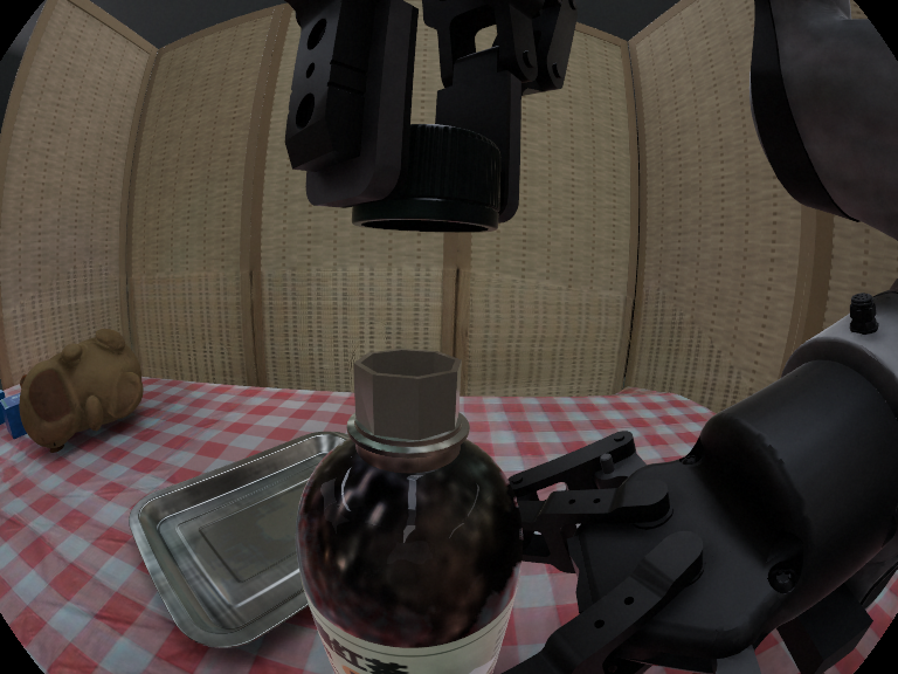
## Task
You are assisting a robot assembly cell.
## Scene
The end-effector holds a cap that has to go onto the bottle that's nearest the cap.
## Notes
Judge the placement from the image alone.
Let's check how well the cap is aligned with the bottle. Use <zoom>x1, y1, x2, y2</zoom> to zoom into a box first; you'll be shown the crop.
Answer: <zoom>240, 90, 620, 470</zoom>
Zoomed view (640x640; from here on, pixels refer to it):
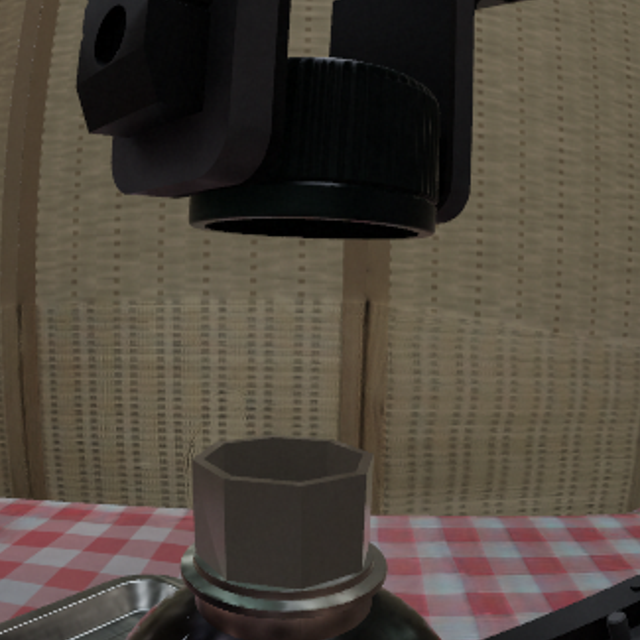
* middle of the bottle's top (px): [284, 456]
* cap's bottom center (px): [311, 229]
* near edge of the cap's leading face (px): [314, 217]
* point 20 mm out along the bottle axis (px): [287, 304]
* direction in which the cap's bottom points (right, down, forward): [-0.05, 0.98, 0.21]
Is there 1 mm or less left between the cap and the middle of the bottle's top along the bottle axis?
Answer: no
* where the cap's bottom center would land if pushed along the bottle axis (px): [305, 464]
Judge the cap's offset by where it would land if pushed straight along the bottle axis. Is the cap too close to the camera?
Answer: Yes.
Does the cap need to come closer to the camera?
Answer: No.
